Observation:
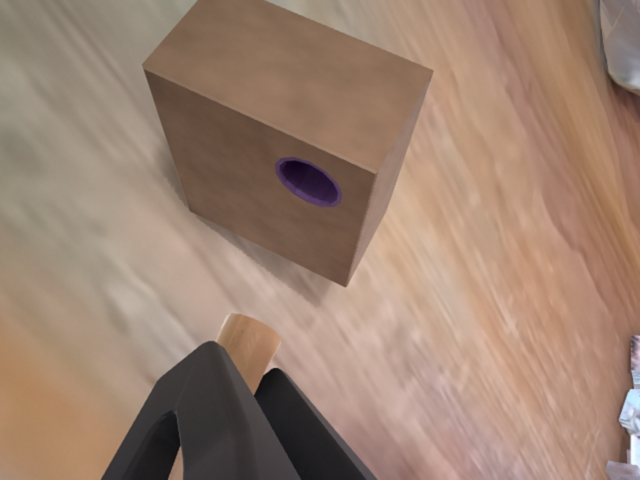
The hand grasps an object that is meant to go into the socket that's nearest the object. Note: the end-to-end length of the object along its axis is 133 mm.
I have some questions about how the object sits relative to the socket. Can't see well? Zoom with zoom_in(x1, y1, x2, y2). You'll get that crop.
zoom_in(160, 90, 460, 390)
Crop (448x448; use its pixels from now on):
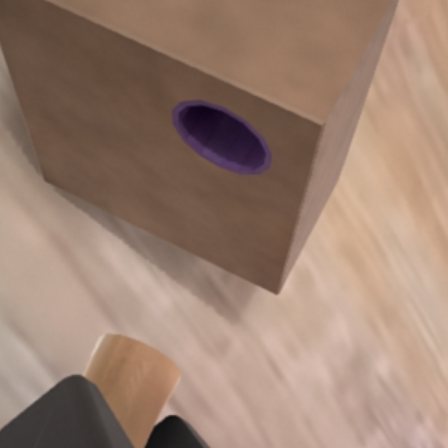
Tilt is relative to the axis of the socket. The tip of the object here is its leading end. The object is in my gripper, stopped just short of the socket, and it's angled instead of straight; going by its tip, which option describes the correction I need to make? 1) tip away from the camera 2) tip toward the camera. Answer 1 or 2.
2
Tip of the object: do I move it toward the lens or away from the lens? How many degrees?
Toward the lens, 5°
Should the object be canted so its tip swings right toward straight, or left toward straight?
Right
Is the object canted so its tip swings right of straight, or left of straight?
Left
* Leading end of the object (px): (140, 357)
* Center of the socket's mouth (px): (221, 139)
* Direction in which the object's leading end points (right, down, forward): [0.38, -0.79, 0.48]
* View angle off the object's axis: 72°
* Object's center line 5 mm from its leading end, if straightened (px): (120, 390)
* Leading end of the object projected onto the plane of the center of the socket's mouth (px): (256, 158)
